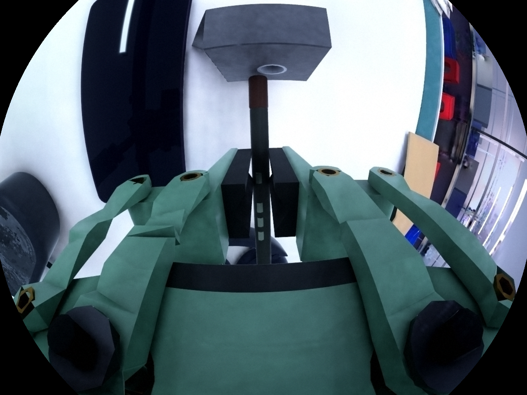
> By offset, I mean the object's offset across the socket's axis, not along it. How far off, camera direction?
6 mm too far from the camera.
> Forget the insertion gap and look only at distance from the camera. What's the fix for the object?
Move it toward the camera.
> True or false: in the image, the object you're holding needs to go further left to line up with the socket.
False
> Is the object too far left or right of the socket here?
left
